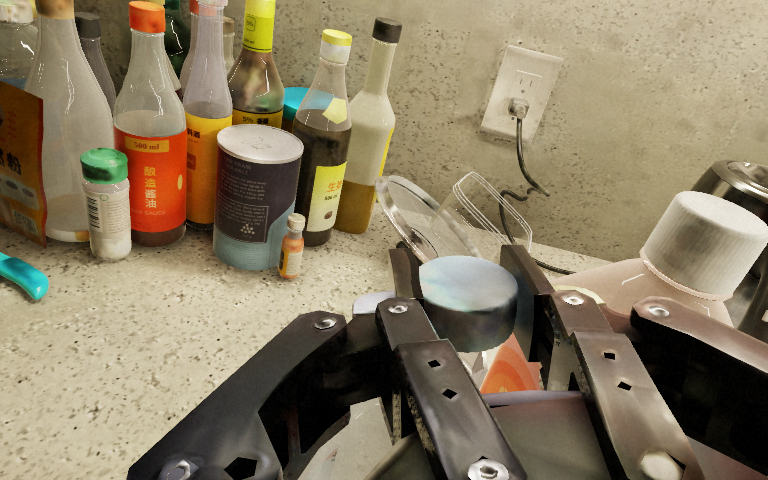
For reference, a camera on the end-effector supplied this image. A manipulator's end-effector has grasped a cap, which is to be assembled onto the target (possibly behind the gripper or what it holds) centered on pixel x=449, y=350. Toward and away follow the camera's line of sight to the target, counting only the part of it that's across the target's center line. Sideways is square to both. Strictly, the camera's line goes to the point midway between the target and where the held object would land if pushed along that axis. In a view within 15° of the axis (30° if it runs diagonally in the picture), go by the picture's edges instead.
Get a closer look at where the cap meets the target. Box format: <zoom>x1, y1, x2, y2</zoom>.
<zoom>360, 220, 550, 410</zoom>
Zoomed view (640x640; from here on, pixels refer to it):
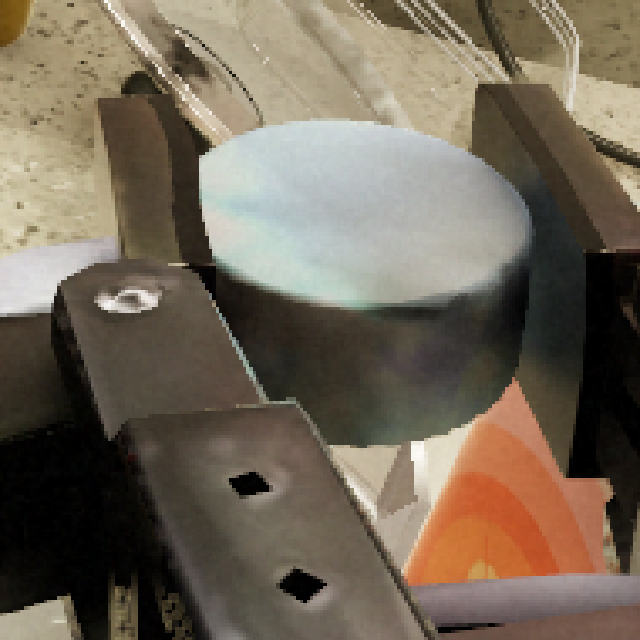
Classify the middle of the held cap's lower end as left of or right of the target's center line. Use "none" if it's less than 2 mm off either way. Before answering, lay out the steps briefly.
Leading end at (339, 334), target at (301, 439)
Gap along the axis ≈ 13.4 mm
Pushed straight on, it lands at (299, 436)
Its miss has a component of 3.6 px left
Scale that way ≈ 10.52 px/mm
Offset = 3.6 / 10.52 = 0.3 mm
So: none
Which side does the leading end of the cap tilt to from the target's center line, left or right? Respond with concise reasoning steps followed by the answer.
Leading end at (339, 334)
10 mm back along its center line: (347, 244)
If it were straight, that would be at (372, 252)
The difference has a component of 25.9 px left
At about 11.31 px/mm, that's 25.9 / 11.31 = 2.3 mm
Its rear end leans asin(2.3 / 10) = 13° that way, so its leading end points right
So: Right
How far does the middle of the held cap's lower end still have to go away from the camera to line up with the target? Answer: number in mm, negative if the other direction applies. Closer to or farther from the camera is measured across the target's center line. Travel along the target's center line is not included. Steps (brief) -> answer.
Leading end at (339, 334), target at (301, 439)
Gap along the axis ≈ 13.4 mm
Pushed straight on, it lands at (299, 436)
Its miss has a component of 2.3 px away from the camera
Scale that way ≈ 6.87 px/mm
Offset = 2.3 / 6.87 = 0.3 mm
So: -0.3
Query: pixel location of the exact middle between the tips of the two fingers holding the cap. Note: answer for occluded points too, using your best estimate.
(312, 182)
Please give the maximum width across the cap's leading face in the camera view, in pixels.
354
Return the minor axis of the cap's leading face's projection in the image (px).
210
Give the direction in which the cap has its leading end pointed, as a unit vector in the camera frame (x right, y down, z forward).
[0.00, 0.88, 0.47]
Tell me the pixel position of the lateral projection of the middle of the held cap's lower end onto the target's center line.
(342, 337)
